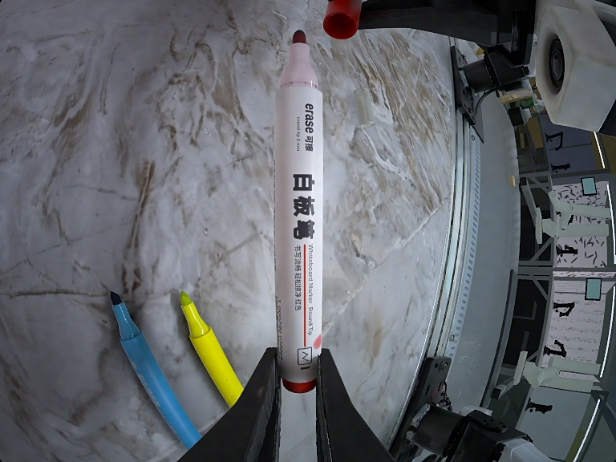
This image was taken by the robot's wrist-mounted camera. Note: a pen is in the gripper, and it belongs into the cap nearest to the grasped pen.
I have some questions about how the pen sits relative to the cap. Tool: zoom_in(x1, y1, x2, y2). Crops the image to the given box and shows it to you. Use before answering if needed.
zoom_in(220, 0, 380, 160)
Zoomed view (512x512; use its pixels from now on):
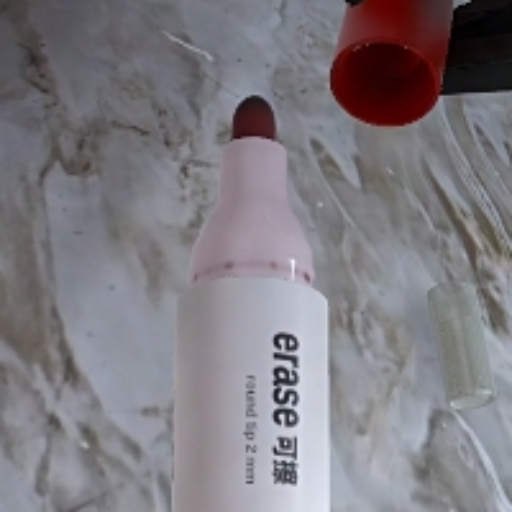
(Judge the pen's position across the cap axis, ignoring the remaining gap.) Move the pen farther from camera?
Yes
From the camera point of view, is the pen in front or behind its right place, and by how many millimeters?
In front, 8.2 mm
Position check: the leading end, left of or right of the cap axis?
left
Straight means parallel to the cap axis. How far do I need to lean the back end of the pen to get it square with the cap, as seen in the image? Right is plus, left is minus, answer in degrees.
-13°
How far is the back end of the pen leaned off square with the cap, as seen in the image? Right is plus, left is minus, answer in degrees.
13°
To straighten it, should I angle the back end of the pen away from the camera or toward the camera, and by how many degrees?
Toward the camera, 23 degrees
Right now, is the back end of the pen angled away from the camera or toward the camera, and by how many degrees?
Away from the camera, 23 degrees
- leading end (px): [254, 97]
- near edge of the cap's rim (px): [397, 46]
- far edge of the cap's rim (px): [371, 119]
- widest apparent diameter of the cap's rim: 97 px
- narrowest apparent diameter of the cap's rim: 77 px
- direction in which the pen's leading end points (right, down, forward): [0.00, -0.99, -0.14]
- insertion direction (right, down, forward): [0.16, -0.95, 0.28]
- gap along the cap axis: 26.2 mm
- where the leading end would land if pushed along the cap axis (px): [291, 9]
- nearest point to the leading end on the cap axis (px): [365, 182]
